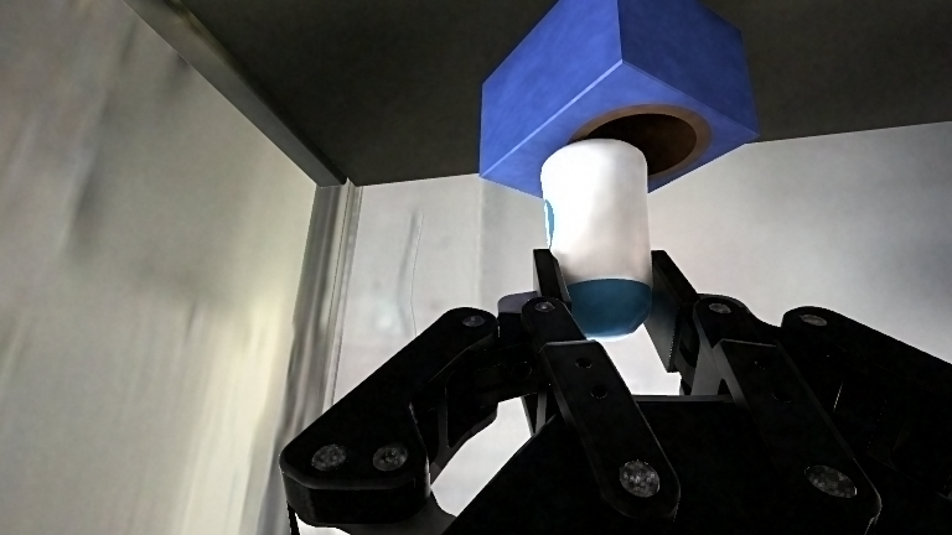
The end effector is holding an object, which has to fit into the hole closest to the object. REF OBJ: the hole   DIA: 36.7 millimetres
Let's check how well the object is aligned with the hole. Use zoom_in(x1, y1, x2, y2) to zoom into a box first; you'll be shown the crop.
zoom_in(440, 50, 770, 380)
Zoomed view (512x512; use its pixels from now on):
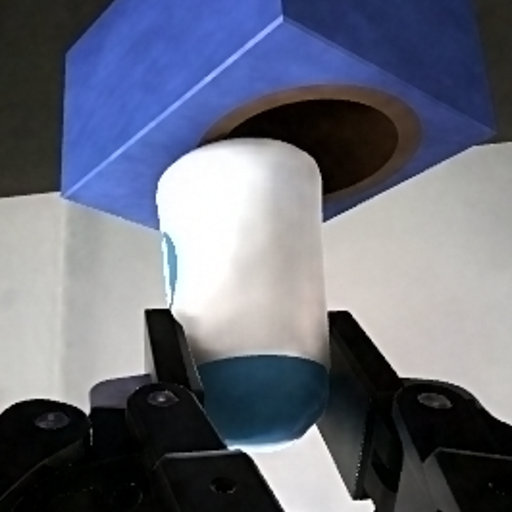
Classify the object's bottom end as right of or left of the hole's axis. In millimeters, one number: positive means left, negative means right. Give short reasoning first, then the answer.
Leading end at (236, 177), hole at (303, 154)
Gap along the axis ≈ 2.0 mm
Pushed straight in, it lands at (235, 169)
Its miss has a component of 68.8 px left
Scale that way ≈ 4.87 px/mm
Offset = 68.8 / 4.87 = 14.1 mm
Final answer: 14.1
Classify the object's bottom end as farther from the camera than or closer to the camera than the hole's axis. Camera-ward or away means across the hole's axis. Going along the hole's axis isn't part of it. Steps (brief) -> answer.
Leading end at (236, 177), hole at (303, 154)
Gap along the axis ≈ 2.0 mm
Pushed straight in, it lands at (235, 169)
Its miss has a component of 7.2 px farther from the camera
Scale that way ≈ 2.56 px/mm
Offset = 7.2 / 2.56 = 2.8 mm
Final answer: Farther
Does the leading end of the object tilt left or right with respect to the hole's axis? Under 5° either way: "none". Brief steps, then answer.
Leading end at (236, 177)
50 mm back along its center line: (253, 399)
If it were straight, that would be at (247, 398)
The difference has a component of 6.1 px right
At about 5.28 px/mm, that's 6.1 / 5.28 = 1.2 mm
Its back end leans asin(1.2 / 50) = 1° that way, so its leading end points left
Final answer: none
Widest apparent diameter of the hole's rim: 185 px
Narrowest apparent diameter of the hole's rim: 97 px
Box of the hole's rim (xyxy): [215, 98, 398, 199]
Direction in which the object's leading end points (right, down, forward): [0.01, -0.94, 0.35]
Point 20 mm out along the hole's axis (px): (311, 238)
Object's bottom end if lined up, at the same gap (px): (304, 162)
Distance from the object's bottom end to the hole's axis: 14.4 mm
